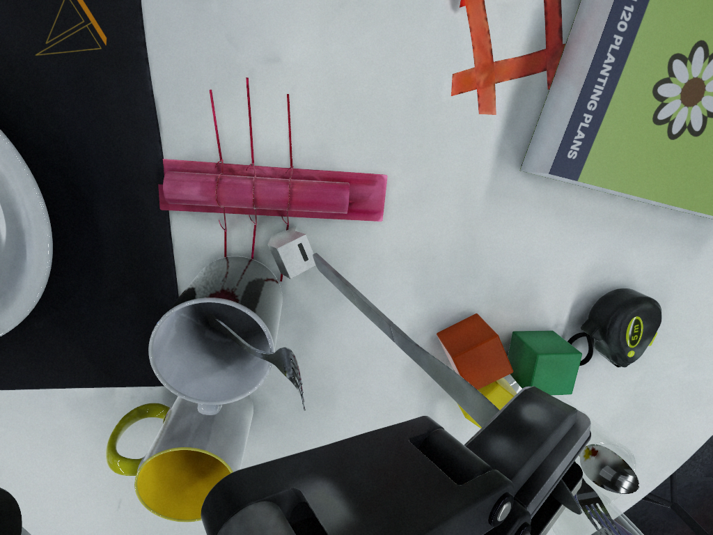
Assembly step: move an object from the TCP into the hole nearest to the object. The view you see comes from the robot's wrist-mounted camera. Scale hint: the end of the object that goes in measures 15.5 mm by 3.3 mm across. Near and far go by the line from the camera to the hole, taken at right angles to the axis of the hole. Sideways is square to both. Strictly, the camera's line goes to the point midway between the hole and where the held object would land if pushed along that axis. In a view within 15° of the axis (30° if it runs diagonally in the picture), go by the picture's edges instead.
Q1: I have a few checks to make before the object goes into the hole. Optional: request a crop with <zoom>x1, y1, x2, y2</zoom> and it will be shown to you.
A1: <zoom>280, 190, 380, 290</zoom>
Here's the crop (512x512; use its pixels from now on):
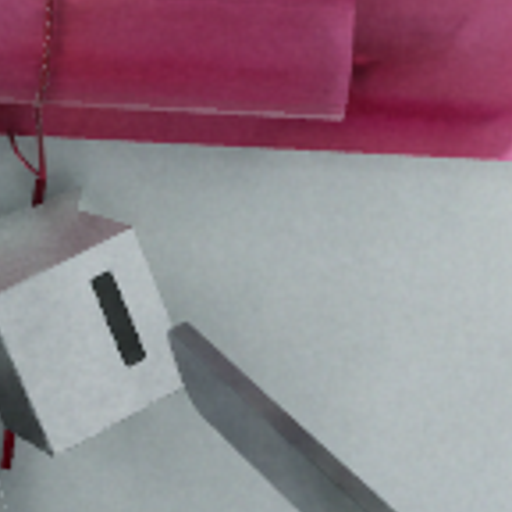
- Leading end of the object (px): (185, 360)
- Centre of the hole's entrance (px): (118, 319)
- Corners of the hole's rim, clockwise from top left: (88, 279), (111, 268), (147, 357), (126, 369)
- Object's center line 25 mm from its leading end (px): (248, 419)
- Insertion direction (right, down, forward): [-0.50, -0.19, 0.84]
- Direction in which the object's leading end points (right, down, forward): [-0.44, -0.34, 0.83]
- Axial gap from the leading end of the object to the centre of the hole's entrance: 30.8 mm
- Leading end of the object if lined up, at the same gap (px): (196, 351)
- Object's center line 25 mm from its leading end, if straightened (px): (258, 392)
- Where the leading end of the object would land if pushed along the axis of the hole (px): (108, 327)
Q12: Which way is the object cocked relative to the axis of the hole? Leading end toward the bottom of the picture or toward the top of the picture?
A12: Up
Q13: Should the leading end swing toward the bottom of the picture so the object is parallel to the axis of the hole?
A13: Yes
